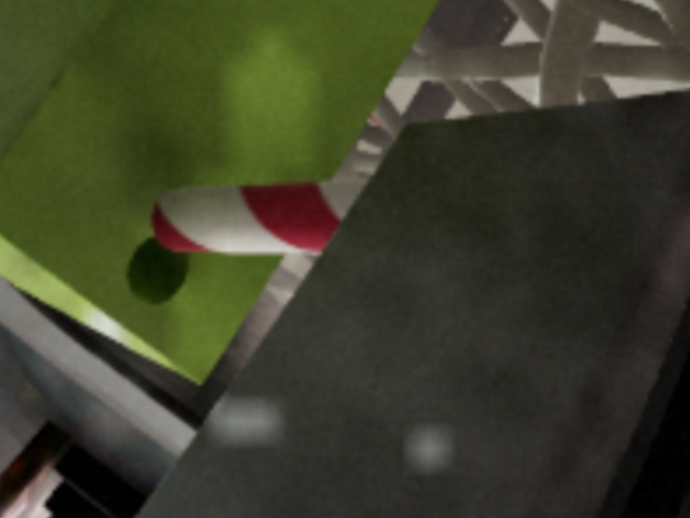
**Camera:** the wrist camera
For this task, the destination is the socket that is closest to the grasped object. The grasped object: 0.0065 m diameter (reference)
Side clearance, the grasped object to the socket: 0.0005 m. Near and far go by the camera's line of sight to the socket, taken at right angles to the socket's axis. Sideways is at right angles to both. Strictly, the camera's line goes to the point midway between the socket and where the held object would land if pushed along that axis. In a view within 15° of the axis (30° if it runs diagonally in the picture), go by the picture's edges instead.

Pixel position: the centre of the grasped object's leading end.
(177, 219)

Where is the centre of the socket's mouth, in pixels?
(158, 269)

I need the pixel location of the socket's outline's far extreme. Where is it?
(185, 280)

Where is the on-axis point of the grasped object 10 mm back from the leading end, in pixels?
(241, 218)

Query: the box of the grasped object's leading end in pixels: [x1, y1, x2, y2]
[151, 188, 202, 251]

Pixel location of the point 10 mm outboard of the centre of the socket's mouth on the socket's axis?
(215, 294)

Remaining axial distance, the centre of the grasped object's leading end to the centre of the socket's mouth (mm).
1.7 mm

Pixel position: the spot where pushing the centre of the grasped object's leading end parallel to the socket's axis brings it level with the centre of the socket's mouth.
(168, 216)

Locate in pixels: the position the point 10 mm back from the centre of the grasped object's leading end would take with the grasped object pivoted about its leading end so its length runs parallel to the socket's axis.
(236, 241)

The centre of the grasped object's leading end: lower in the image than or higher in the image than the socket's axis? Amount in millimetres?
higher, 5.6 mm
